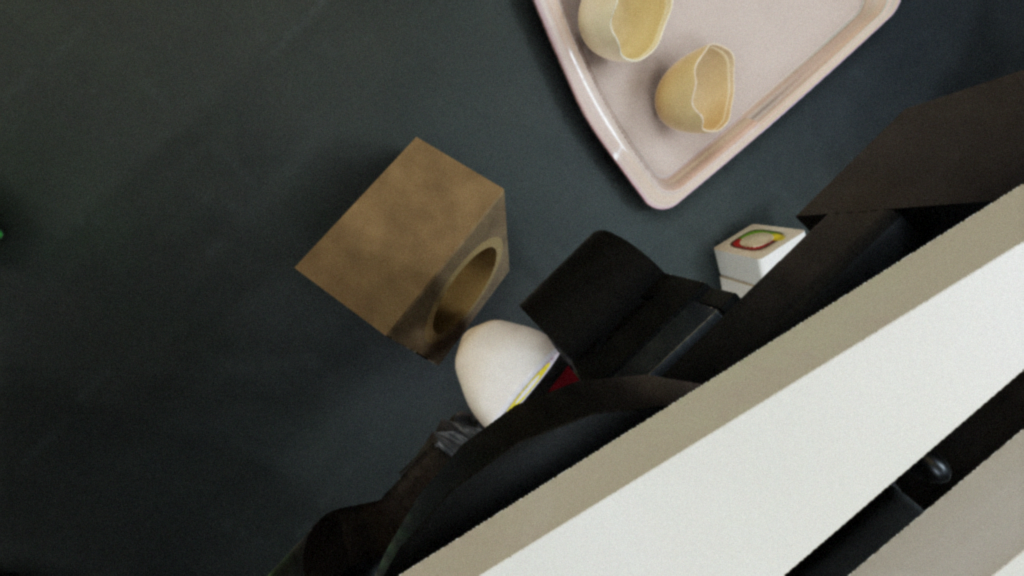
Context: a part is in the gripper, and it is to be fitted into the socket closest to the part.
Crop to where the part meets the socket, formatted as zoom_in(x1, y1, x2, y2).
zoom_in(280, 230, 530, 480)
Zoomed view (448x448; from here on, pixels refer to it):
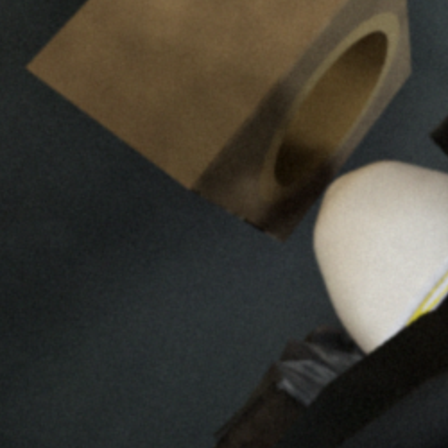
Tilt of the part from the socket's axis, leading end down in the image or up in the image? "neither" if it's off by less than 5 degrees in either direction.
Up
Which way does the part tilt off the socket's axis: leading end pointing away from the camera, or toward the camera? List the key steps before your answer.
If it were straight, the part would be seen about 77° from end-on
It's seen about 73° from end-on
Its tail end leans 77 - 73 = 4° toward the camera, so its leading end points away from the camera
Answer: Away
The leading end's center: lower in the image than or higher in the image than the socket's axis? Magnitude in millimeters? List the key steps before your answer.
Leading end at (332, 184), socket at (334, 109)
Gap along the axis ≈ 9.3 mm
Pushed straight in, it lands at (298, 160)
Its miss has a component of 62.4 px down in the image
Scale that way ≈ 4.64 px/mm
Offset = 62.4 / 4.64 = 13.4 mm
Answer: 13.4 mm lower
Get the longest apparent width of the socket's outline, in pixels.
184
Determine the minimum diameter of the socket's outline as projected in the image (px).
53
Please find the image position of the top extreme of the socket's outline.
(386, 36)
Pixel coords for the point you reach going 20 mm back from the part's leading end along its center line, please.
(401, 247)
